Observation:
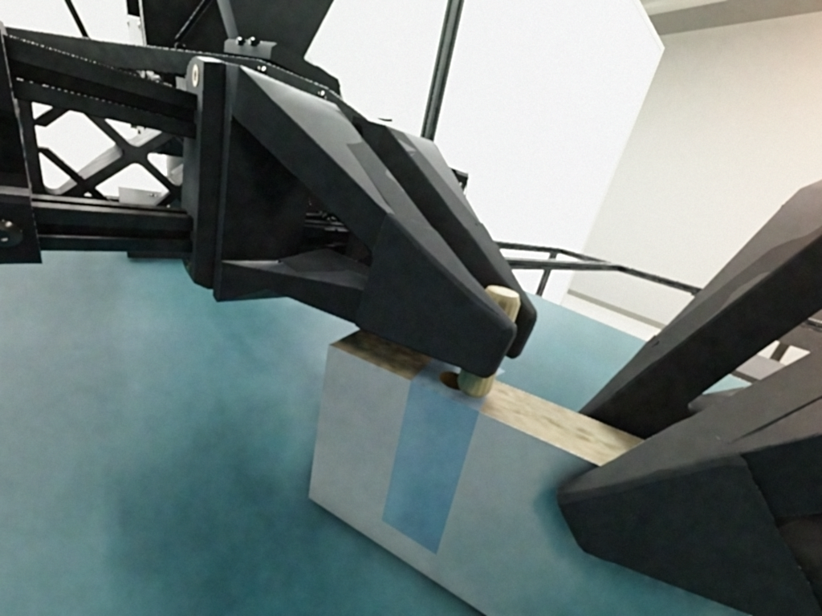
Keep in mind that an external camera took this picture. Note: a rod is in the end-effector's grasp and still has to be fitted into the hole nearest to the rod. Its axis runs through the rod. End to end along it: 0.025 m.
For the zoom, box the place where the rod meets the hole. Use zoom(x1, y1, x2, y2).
zoom(370, 200, 580, 410)
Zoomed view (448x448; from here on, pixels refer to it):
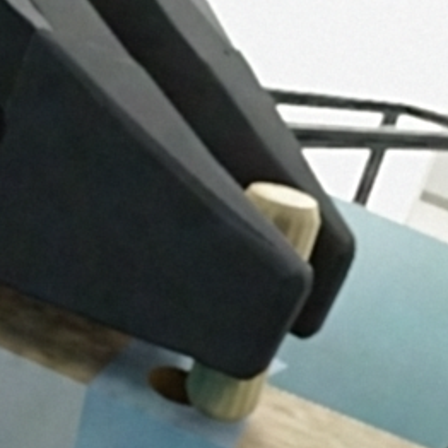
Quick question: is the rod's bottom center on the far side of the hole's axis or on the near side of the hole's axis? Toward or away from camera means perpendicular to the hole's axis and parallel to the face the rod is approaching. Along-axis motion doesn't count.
near side
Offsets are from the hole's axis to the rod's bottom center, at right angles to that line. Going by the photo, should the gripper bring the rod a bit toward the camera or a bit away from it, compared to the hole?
A bit away from the camera, 1.9 mm.
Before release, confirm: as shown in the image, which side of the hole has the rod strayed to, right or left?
Right
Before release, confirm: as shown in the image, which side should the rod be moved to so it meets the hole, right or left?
Left
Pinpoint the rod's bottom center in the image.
[218, 405]
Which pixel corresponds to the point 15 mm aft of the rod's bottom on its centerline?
[255, 283]
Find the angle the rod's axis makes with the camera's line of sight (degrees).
60
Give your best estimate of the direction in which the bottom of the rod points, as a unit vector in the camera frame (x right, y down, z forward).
[-0.20, 0.92, 0.33]
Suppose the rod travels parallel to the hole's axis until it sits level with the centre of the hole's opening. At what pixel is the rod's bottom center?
[217, 408]
